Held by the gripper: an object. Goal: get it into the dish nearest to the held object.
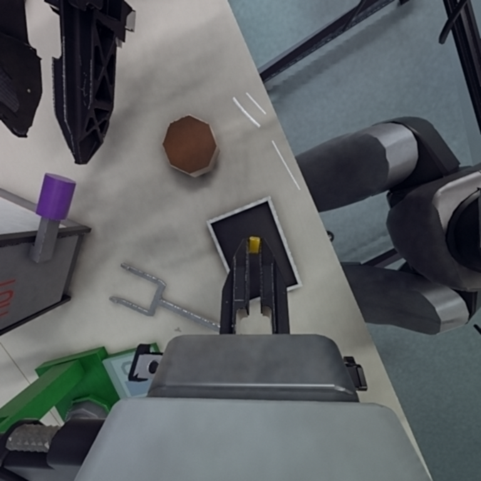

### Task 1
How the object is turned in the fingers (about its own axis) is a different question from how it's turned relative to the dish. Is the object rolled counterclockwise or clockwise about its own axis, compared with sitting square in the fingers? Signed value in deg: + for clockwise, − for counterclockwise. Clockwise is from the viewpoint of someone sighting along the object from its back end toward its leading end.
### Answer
8.5
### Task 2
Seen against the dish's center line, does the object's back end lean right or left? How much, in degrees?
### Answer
Can't tell exactly from this view: somewhere between 19.0° left and 9.0° right. I'd look again from closer, or from another side.
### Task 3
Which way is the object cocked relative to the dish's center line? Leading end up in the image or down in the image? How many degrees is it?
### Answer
Unclear from this view: probably between 22.0° up and 8.0° down. I'd look again from closer, or from another side.
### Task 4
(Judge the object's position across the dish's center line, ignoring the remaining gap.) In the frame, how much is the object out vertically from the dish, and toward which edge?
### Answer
16.2 mm, toward the top edge
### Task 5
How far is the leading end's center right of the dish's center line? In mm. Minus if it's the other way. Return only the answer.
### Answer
-0.8
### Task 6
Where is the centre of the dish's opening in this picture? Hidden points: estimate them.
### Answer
(254, 254)
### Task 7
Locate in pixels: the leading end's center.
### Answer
(254, 243)
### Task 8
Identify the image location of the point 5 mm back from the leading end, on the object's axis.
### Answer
(254, 245)
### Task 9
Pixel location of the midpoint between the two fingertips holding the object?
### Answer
(254, 240)
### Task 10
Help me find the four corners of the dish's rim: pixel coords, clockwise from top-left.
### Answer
(209, 223), (267, 200), (298, 284), (242, 303)
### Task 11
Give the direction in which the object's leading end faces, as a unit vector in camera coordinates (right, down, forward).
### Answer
[0.08, -0.19, 0.98]
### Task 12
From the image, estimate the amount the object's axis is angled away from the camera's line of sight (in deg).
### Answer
11.9
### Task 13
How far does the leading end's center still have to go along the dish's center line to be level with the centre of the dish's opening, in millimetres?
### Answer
Hard to tell from nearly end-on: probably 29 to 49 mm. A look from the side would help.
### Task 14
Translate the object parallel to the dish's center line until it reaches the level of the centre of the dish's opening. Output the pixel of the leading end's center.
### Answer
(254, 237)
